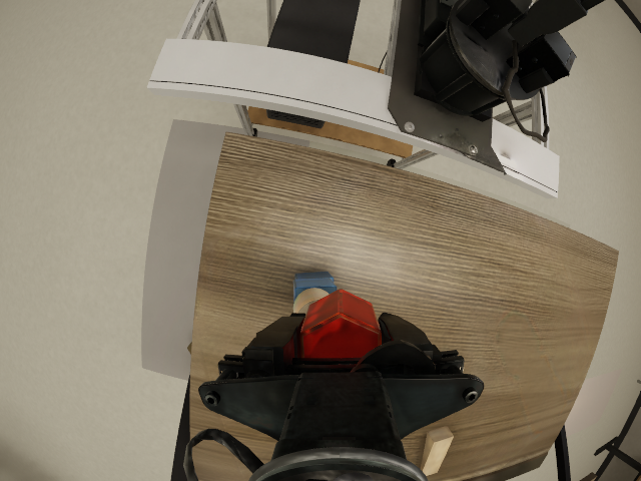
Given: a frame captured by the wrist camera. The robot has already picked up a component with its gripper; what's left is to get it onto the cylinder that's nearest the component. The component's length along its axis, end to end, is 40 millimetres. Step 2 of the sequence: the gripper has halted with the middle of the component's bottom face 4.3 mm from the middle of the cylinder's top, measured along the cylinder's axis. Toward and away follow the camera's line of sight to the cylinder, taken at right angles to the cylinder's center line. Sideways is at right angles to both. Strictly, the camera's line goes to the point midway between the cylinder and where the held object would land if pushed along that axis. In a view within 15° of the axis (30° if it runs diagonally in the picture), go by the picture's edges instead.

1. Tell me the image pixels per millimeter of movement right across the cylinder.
1.7
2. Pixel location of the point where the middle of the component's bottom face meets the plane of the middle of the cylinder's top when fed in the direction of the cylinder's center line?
x=339, y=318
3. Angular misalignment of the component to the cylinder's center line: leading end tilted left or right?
Right
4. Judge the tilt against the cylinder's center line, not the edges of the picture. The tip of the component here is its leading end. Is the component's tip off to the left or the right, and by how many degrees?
The right, 11°
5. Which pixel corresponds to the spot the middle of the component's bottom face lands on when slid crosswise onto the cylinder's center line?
x=320, y=324
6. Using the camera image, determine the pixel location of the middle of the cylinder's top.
x=319, y=322
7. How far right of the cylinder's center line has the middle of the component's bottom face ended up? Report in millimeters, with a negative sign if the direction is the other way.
11.7
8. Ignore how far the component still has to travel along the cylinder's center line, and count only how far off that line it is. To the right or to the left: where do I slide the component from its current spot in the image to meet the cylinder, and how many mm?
To the left, 11.7 mm
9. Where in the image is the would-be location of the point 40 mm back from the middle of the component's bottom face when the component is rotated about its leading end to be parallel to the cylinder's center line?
x=357, y=348
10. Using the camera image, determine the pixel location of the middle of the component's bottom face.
x=340, y=320
